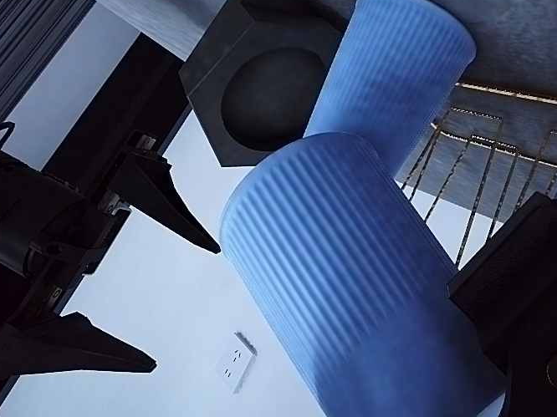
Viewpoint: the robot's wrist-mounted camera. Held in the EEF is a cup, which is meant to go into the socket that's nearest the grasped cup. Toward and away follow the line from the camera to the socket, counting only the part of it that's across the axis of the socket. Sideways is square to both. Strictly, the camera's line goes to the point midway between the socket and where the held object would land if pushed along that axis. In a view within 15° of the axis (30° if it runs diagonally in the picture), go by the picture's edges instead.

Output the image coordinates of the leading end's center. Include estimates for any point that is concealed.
(306, 204)

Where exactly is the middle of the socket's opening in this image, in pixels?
(281, 101)

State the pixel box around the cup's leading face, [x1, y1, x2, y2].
[217, 130, 378, 271]

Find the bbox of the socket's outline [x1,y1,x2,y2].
[221, 46, 335, 151]

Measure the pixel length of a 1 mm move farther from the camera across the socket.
1.1

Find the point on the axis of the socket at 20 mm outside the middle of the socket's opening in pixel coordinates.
(291, 115)

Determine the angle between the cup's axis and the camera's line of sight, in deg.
52°

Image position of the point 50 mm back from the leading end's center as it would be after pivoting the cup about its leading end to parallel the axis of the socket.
(354, 290)

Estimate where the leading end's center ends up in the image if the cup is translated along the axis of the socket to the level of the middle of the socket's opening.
(244, 95)

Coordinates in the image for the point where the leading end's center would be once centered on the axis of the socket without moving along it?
(353, 205)

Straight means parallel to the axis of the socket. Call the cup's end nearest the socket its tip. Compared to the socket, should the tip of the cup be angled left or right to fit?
Right.

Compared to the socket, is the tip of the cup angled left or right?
Left.

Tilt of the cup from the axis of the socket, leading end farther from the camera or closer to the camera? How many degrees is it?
Closer, 4°

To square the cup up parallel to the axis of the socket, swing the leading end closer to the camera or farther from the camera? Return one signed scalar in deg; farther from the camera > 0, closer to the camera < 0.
4

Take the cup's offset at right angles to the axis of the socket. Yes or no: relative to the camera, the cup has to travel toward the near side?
No

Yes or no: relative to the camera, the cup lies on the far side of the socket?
No
